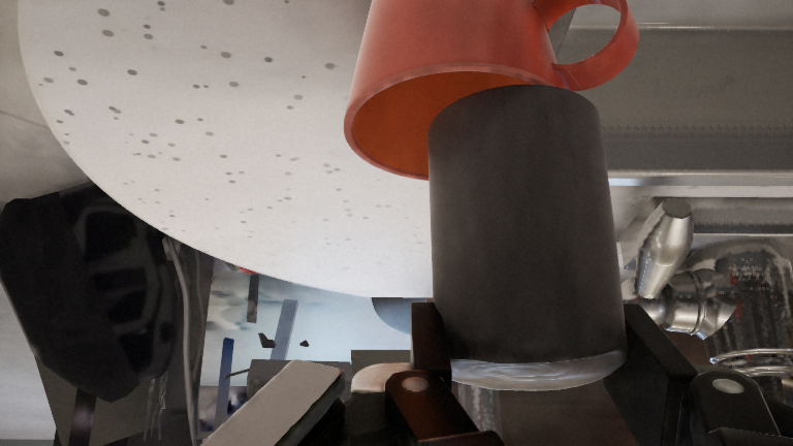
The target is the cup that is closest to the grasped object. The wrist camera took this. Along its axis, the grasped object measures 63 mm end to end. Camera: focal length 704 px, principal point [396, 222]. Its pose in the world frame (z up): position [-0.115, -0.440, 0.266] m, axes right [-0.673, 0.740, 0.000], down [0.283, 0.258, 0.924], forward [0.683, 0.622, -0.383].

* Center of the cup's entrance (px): [456, 133]
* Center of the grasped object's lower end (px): [512, 129]
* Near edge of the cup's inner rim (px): [449, 72]
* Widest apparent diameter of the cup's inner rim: 211 px
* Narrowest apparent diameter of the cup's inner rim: 105 px
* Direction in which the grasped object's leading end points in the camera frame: [-0.01, -0.93, 0.38]
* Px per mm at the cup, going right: 3.9
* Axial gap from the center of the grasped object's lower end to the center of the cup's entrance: 0 mm
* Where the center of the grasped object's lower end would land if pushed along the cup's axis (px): [512, 128]
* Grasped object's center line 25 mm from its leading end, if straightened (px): [518, 220]

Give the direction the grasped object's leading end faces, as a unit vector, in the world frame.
[0.00, -0.01, -1.00]

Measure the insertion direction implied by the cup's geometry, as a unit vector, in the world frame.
[0.00, 0.00, -1.00]

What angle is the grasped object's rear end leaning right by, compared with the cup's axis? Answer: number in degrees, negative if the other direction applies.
0.6

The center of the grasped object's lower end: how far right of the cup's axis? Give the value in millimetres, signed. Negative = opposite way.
14

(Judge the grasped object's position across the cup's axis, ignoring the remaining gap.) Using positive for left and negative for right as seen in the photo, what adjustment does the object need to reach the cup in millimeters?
+14 mm

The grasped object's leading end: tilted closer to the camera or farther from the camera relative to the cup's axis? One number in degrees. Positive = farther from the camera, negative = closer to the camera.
-0.6

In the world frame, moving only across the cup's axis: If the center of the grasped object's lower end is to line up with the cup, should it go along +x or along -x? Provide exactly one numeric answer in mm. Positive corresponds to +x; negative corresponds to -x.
11
